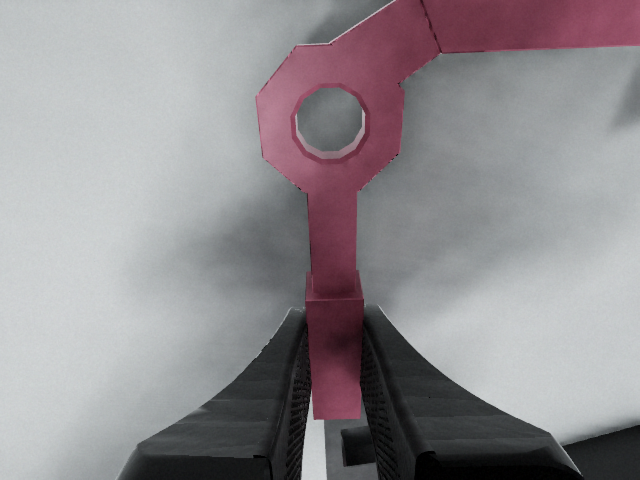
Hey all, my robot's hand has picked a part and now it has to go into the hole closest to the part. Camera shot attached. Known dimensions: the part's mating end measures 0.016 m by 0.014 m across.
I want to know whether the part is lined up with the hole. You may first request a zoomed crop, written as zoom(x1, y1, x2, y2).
zoom(150, 180, 450, 480)
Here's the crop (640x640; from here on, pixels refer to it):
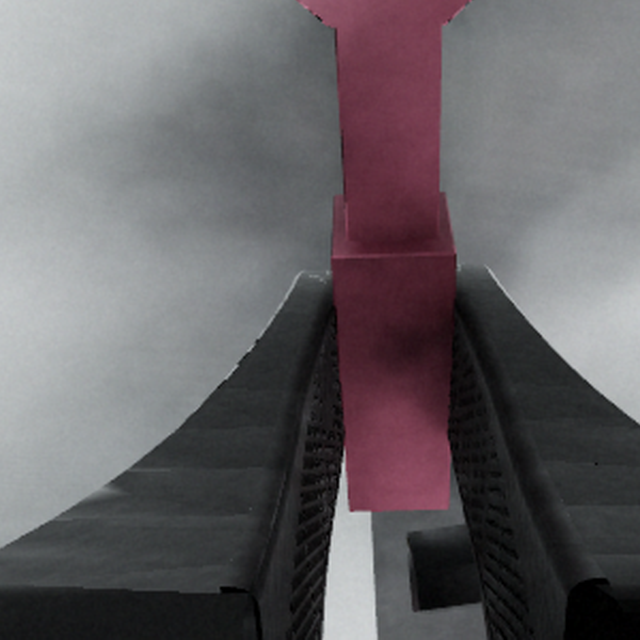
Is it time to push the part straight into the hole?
Not yet. Swing the part's tail end 8.5 degrees left, pivoting on its leading end. Move the part 0.006 m right and 0.001 m closer to the camera. Then push it straight in.
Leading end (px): [397, 472]
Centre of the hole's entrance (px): [453, 564]
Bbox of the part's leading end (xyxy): [348, 436, 449, 513]
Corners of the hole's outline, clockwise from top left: [405, 532], [491, 519], [506, 598], [412, 612]
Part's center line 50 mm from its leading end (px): [391, 233]
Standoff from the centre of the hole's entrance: 0.027 m
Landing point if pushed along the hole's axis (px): [420, 566]
